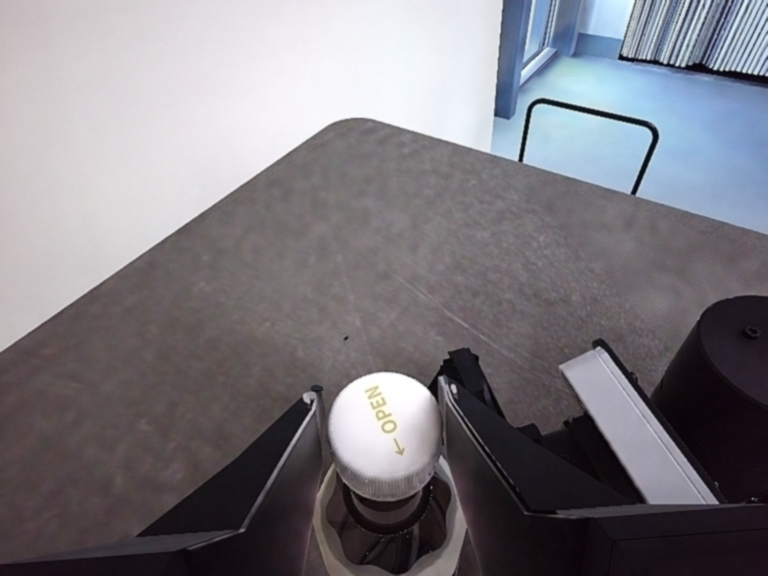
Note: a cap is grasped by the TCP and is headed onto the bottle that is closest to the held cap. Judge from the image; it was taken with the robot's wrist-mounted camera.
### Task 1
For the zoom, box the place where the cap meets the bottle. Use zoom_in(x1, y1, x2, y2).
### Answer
zoom_in(280, 350, 480, 550)
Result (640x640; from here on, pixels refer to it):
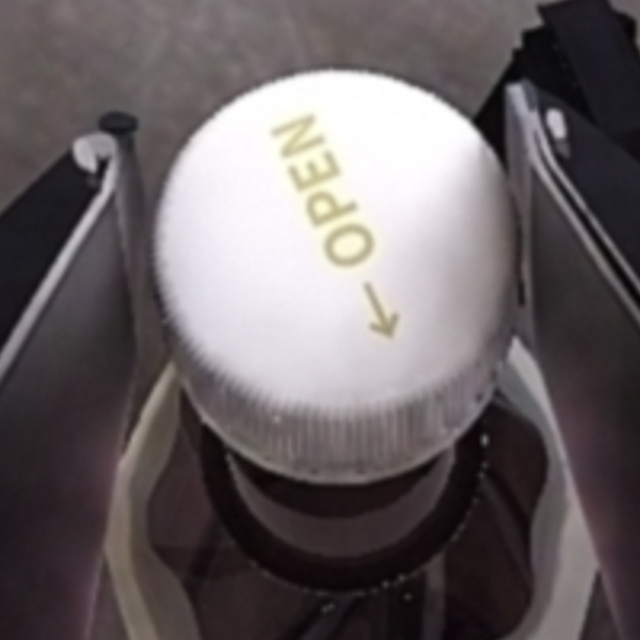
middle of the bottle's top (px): (336, 387)
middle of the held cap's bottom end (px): (340, 304)
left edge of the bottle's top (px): (214, 405)
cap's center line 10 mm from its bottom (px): (336, 253)
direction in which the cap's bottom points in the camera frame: [0.04, 0.68, 0.74]
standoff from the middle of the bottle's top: 25 mm
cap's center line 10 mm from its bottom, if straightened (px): (334, 255)
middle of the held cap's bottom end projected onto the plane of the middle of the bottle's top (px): (352, 406)
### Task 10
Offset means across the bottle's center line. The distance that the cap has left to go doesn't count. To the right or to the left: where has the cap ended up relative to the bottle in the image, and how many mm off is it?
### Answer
To the right, 1 mm
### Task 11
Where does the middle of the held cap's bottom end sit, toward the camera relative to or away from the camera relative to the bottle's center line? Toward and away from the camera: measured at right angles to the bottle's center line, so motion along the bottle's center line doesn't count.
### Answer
toward
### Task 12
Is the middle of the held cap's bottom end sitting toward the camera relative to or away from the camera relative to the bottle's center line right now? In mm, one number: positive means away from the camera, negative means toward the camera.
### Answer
-2
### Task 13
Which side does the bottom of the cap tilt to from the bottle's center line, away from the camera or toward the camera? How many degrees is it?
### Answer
0°
